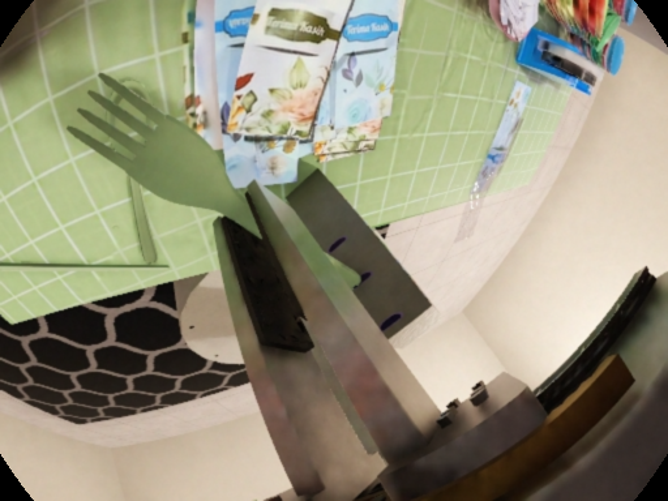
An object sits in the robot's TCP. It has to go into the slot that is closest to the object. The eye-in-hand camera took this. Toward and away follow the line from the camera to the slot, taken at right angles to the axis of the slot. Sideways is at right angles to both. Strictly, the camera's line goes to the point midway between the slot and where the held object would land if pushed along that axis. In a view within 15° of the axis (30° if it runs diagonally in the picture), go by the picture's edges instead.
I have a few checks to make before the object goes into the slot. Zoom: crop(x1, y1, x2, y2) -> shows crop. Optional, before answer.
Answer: crop(290, 210, 430, 350)
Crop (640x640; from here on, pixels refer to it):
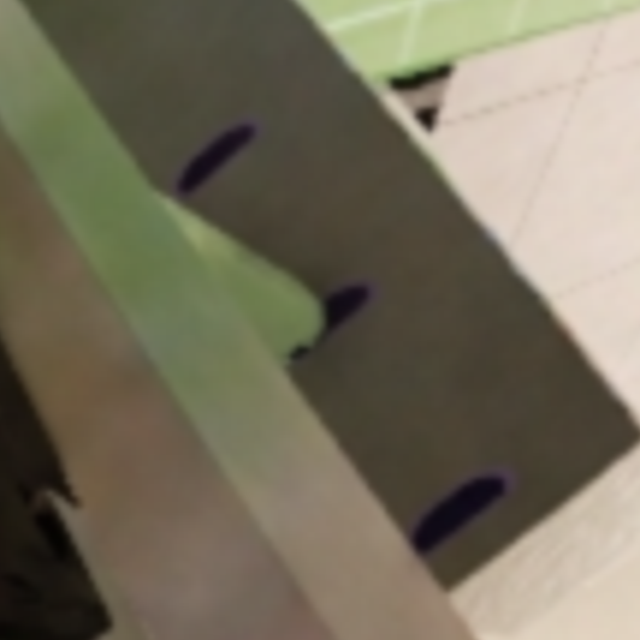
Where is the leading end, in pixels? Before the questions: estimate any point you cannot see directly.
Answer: [296, 348]
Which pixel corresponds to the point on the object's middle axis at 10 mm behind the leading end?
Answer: [261, 325]
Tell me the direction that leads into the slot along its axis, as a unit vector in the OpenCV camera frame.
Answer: [0.48, 0.35, 0.80]
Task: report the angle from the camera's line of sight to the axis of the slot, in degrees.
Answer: 28°
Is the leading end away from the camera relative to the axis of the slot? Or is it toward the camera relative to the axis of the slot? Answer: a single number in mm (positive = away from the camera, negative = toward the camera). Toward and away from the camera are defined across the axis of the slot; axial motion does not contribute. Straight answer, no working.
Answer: -7.3
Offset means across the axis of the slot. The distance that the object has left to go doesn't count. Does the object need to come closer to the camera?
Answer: No.
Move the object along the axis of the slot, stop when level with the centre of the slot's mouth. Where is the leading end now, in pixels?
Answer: [342, 375]
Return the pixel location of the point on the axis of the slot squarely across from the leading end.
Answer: [277, 288]
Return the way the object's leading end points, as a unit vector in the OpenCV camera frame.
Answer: [0.51, 0.39, 0.77]
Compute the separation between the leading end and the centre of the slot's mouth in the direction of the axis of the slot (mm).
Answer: 15.8 mm
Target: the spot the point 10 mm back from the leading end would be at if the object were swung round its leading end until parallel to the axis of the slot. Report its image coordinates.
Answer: [262, 329]
